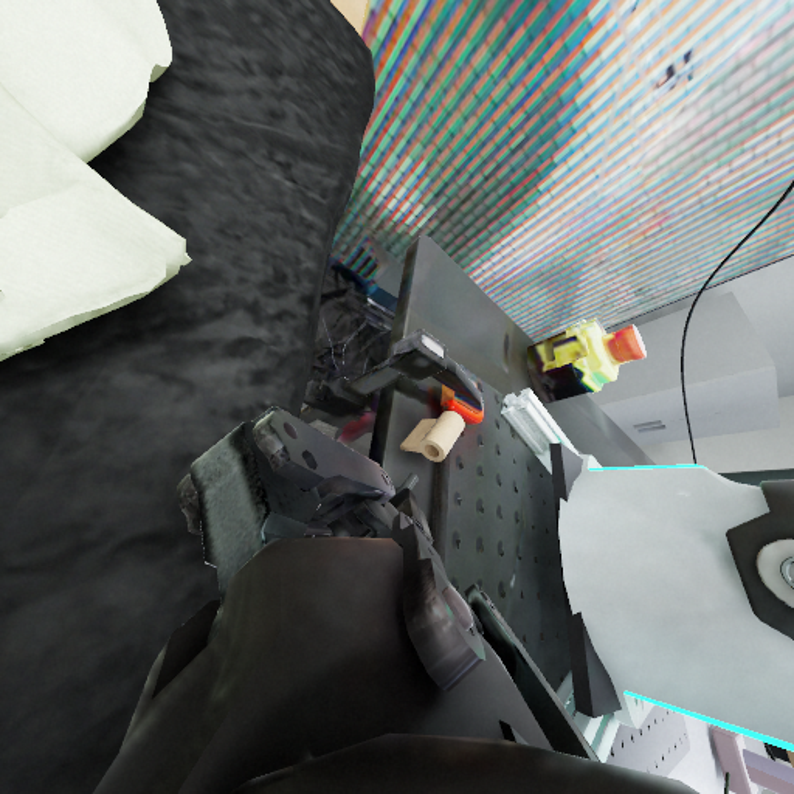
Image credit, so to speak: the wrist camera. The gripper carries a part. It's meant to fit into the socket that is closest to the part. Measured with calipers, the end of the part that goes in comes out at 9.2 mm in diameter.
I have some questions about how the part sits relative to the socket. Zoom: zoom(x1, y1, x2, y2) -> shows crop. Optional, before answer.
zoom(350, 380, 510, 540)
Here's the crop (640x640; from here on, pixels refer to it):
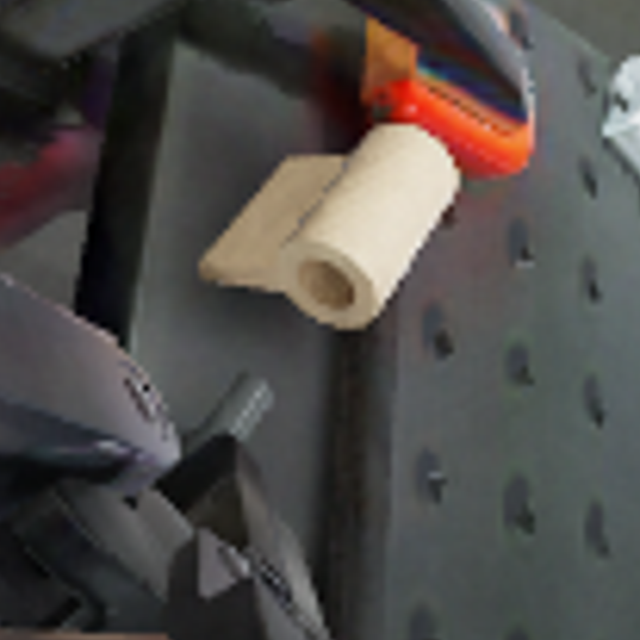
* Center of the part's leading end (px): [256, 385]
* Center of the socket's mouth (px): [325, 284]
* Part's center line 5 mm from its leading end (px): [236, 413]
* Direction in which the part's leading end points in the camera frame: [0.60, -0.66, 0.45]
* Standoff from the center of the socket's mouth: 22.1 mm
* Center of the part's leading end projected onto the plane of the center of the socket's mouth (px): [326, 285]

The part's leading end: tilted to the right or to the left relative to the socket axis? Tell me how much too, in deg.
Can't tell exactly from this view: probably between 7° left and 25° right. I'd look again from closer, or from another side.

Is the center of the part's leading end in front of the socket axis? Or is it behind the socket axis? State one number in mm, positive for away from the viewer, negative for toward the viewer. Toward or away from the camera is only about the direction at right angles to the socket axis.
0.2

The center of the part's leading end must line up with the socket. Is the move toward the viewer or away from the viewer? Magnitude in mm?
0.2 mm toward

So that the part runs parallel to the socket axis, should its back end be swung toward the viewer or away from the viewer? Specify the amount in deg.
Hard to tell from this view: somewhere between 24° toward and 8° away. A closer look or another angle would help.
